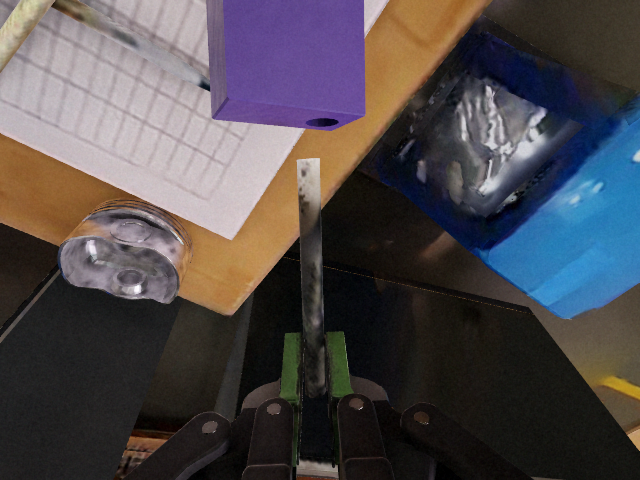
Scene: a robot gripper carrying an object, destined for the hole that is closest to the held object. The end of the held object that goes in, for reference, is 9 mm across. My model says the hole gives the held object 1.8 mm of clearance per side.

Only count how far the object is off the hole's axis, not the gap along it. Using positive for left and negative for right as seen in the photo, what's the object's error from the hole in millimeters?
+5.7 mm

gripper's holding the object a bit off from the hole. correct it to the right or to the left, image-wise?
to the right

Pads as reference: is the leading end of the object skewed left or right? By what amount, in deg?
Left, 0.4°

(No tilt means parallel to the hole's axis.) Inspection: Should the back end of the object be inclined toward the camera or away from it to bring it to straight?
The back end should be inclined 5.3° toward the camera.

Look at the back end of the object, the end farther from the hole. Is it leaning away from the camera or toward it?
Away

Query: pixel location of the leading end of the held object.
(308, 158)

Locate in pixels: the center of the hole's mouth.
(322, 122)

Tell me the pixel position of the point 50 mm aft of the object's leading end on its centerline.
(312, 282)

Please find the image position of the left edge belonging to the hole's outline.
(305, 123)

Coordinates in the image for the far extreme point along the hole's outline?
(321, 126)

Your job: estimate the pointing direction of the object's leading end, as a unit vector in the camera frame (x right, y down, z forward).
[-0.03, -0.98, -0.17]

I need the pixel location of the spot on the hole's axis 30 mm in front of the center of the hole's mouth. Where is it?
(323, 201)

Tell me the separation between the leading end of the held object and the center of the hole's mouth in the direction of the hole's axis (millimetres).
13.2 mm

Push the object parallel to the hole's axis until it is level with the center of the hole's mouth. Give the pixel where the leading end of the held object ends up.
(307, 124)

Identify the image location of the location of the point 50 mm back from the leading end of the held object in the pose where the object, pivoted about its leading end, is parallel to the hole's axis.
(311, 284)
